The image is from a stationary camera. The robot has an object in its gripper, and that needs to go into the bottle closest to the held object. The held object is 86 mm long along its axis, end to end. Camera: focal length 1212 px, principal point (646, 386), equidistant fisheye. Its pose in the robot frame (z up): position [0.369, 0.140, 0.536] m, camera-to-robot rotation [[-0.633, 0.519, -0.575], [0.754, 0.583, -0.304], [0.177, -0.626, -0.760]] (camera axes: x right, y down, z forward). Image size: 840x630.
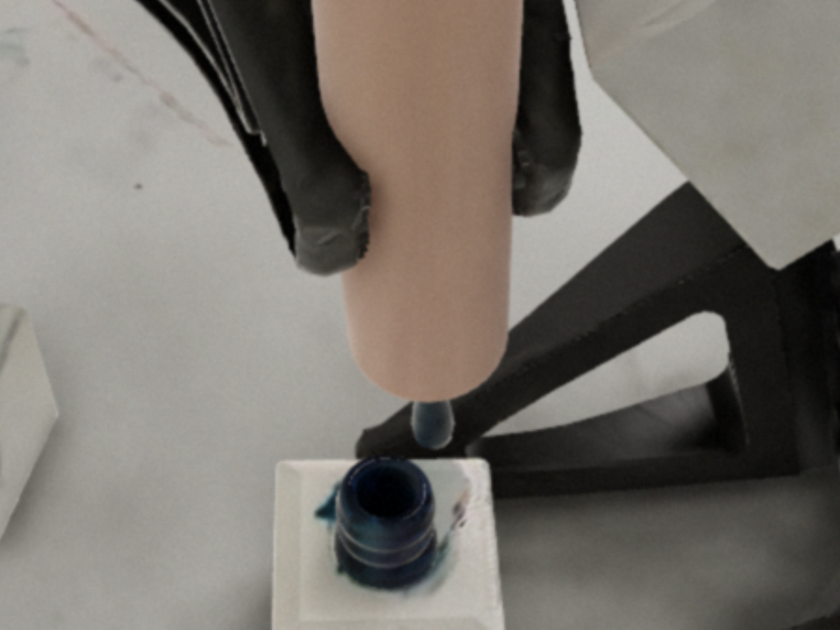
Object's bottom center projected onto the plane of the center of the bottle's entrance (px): (430, 485)
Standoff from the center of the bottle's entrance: 10.3 mm

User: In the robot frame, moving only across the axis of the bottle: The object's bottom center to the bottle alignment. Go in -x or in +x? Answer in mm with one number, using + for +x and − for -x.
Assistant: 4.4

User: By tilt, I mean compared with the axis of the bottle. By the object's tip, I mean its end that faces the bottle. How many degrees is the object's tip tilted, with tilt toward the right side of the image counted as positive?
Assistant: 3°

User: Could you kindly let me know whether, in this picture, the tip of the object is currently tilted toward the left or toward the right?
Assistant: The tip is tilted toward the right.
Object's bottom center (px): (433, 435)
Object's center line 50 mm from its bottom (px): (422, 178)

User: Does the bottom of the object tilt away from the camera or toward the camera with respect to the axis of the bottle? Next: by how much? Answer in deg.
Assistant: Away, 13°

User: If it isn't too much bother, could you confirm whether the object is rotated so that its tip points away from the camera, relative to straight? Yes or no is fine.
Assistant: Yes

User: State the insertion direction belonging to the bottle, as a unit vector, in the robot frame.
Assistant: [0.00, 0.00, -1.00]

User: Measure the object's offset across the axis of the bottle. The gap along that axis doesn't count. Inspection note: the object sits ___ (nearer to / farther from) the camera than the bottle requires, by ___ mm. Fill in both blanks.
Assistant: Farther from, 0.7 mm

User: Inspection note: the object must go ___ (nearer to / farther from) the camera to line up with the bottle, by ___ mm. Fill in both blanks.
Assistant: Nearer to, 0.7 mm
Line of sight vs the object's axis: 24°
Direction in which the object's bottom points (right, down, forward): [-0.14, 0.44, 0.89]
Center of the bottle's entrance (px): (385, 489)

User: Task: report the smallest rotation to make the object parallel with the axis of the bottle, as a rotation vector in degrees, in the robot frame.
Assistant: [7, -11, 0]

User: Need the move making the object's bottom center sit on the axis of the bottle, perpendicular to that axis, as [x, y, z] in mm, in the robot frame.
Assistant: [4.4, -3.3, 0.0]
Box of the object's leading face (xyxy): [414, 418, 452, 453]
